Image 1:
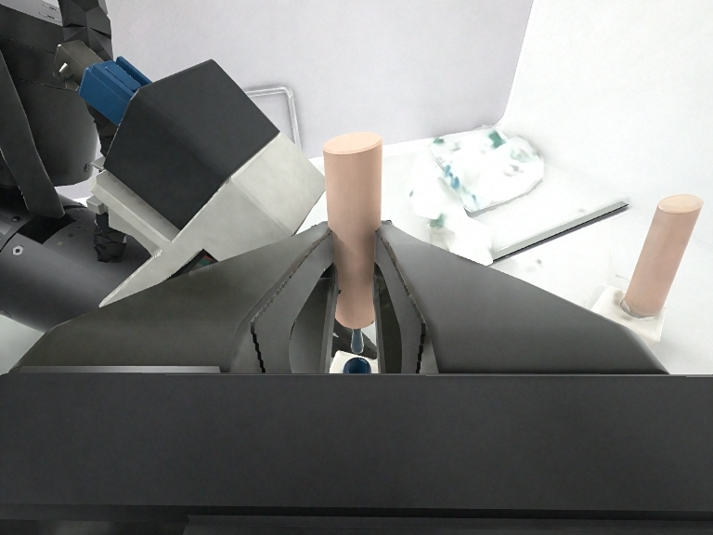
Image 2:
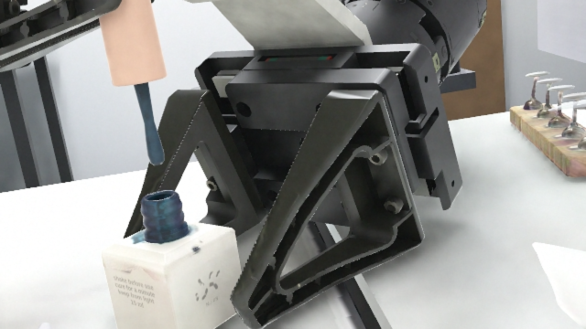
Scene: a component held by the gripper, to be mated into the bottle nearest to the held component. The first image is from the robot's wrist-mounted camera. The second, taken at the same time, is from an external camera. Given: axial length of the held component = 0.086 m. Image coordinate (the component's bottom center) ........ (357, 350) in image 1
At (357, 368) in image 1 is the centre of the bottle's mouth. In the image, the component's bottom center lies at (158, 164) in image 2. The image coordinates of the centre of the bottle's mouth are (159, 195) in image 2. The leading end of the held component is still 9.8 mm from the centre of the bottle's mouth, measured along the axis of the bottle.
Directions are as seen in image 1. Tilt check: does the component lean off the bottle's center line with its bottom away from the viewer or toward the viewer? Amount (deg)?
away, 1°

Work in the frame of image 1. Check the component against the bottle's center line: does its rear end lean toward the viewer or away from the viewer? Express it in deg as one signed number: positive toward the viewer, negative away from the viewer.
+1

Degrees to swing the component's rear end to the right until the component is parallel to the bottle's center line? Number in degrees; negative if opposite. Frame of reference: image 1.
0

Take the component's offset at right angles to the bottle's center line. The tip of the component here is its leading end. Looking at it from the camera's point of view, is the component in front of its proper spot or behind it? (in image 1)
behind

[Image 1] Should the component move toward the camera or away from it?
toward
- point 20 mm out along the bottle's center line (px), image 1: (356, 339)
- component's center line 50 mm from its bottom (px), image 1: (355, 257)
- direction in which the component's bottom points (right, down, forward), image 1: [0.01, 0.71, 0.70]
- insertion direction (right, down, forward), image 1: [0.01, 0.73, 0.68]
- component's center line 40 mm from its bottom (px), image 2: (128, 27)
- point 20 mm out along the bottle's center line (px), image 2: (146, 131)
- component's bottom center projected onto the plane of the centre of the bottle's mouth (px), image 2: (164, 196)
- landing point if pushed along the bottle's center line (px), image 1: (357, 364)

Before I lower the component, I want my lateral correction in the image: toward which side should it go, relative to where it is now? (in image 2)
The left.

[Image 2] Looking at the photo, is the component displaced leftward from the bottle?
No
